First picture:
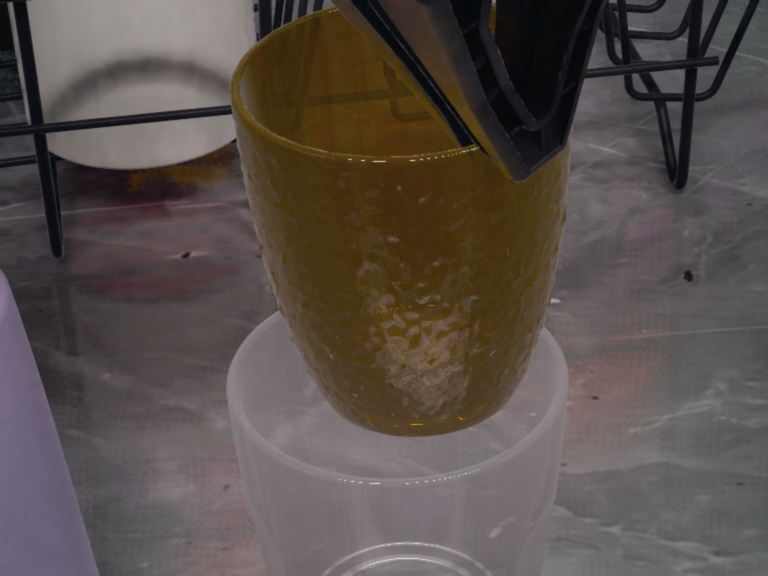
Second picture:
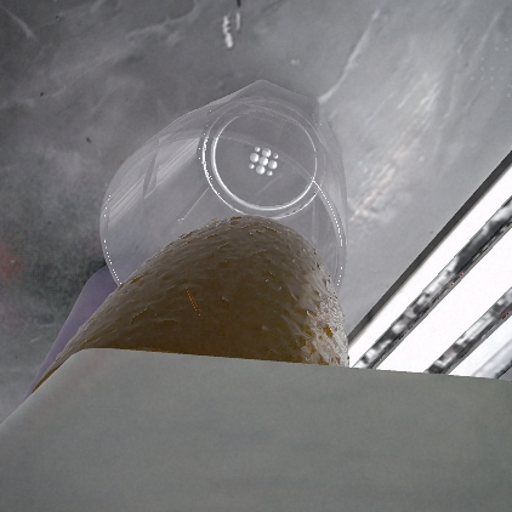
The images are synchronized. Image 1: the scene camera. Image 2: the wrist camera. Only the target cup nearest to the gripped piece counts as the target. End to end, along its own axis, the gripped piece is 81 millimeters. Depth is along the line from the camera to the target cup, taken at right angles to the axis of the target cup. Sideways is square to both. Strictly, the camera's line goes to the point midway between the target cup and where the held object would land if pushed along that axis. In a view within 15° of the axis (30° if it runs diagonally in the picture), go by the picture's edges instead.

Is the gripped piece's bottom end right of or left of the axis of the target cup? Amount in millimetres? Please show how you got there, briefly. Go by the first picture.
Leading end at (420, 374), target cup at (397, 373)
Gap along the axis ≈ 9.3 mm
Pushed straight in, it lands at (421, 405)
Its miss has a component of 23.4 px right
Scale that way ≈ 4.14 px/mm
Offset = 23.4 / 4.14 = 5.7 mm
So: Right, 5.7 mm

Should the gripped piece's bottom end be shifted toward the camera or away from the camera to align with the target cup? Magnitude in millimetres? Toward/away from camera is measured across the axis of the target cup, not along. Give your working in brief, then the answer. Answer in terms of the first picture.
The first picture: leading end at (420, 374), target cup at (397, 373)
The second picture: leading end at (254, 280), target cup at (218, 252)
Let g be the gap along the axis, d the offset away from the first picture's camera, and s the offset to the right in the first picture
s ≈ 5.6 mm
In the first picture it looks -0.5 mm out along the axis: 0.8 g + 0.61 d = -0.5
In the second picture it looks 14.0 mm across the axis (right is positive): -0.97 d + 0.25 s = 14.0
Solving: g = 9.3 mm, d = -13.0 mm
So: Away, 13.0 mm

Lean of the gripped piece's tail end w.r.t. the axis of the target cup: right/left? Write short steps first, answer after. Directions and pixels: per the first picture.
Leading end at (420, 374)
50 mm back along its center line: (408, 195)
If it were straight, that would be at (415, 194)
The difference has a component of 6.8 px left
At about 4.52 px/mm, that's 6.8 / 4.52 = 1.5 mm
Its tail end leans asin(1.5 / 50) = 2° that way, so its leading end points right
So: Left
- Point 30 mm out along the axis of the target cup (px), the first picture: (393, 271)
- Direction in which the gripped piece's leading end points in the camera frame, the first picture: [0.06, 0.82, 0.57]
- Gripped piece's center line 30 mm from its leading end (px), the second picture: (231, 338)
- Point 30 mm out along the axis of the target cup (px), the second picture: (194, 301)
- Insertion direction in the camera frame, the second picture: [0.20, -0.52, 0.83]
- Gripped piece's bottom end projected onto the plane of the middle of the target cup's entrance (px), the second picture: (259, 266)

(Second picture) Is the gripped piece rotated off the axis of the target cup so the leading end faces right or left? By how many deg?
0°
